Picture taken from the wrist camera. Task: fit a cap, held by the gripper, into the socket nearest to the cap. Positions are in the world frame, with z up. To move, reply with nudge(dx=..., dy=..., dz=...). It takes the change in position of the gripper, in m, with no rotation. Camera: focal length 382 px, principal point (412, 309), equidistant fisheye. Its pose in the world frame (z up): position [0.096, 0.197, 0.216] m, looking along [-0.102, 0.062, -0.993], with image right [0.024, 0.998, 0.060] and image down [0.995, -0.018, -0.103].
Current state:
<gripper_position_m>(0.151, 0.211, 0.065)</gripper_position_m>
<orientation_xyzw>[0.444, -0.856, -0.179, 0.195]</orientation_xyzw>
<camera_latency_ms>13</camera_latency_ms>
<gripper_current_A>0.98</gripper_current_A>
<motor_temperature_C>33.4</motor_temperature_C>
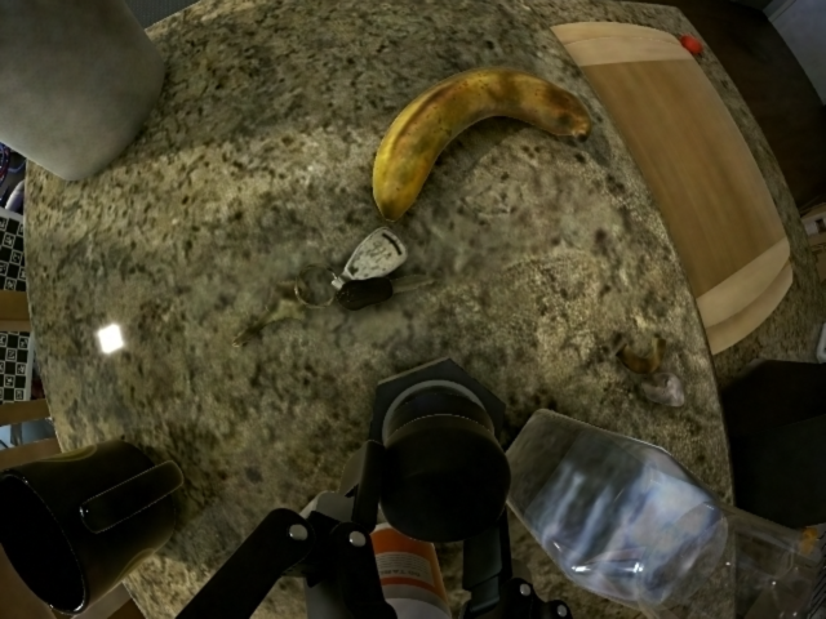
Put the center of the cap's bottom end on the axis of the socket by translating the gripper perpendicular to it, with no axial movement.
nudge(dx=0.004, dy=0.002, dz=0.000)

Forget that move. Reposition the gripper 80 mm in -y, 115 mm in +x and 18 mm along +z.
nudge(dx=0.115, dy=-0.080, dz=0.018)

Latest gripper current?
0.98 A
